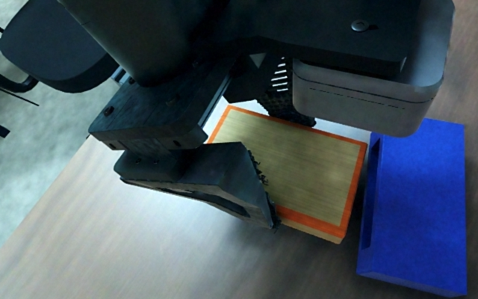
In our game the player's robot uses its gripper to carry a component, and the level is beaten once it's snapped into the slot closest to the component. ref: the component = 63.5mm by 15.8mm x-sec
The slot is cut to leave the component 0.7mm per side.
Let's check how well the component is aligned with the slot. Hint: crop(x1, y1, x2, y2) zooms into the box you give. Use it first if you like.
crop(210, 99, 410, 299)
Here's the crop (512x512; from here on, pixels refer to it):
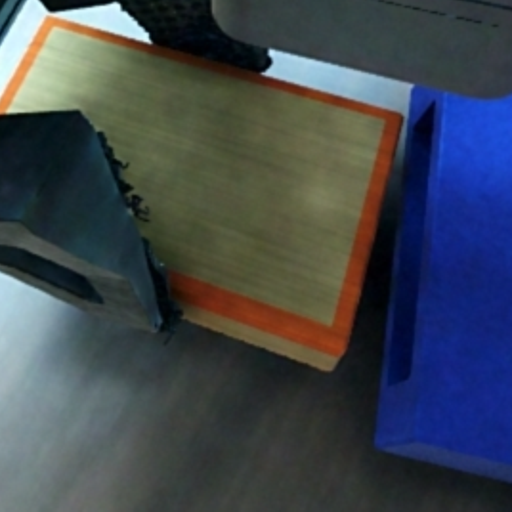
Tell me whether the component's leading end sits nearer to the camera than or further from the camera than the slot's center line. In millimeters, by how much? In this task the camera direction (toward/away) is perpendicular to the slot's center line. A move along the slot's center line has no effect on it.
further, 1.8 mm
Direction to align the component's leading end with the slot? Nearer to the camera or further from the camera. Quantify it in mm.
nearer, 1.8 mm
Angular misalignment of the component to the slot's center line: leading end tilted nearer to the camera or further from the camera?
nearer
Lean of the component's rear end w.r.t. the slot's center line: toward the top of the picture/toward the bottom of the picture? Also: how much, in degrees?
up, 6 deg
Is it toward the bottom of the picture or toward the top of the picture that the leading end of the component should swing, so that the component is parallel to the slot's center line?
up
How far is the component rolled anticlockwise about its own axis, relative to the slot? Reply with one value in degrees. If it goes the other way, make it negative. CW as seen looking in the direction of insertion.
10
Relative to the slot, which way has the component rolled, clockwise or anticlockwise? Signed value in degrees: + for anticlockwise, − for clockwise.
10
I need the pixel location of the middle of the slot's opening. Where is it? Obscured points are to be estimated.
(411, 239)
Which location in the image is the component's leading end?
(370, 237)
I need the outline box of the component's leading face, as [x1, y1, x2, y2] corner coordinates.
[331, 111, 406, 375]
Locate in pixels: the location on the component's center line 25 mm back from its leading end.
(264, 203)
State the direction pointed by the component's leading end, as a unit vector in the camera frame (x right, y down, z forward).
[0.92, 0.29, -0.26]
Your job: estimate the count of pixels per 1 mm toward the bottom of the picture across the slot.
4.4
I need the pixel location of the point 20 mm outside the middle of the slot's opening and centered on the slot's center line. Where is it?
(322, 220)
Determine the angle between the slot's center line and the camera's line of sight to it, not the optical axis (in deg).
76 deg
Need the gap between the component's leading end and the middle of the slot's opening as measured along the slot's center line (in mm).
8.5 mm
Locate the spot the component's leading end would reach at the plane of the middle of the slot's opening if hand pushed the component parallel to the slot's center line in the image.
(408, 245)
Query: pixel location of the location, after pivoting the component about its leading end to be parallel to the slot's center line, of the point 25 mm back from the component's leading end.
(262, 214)
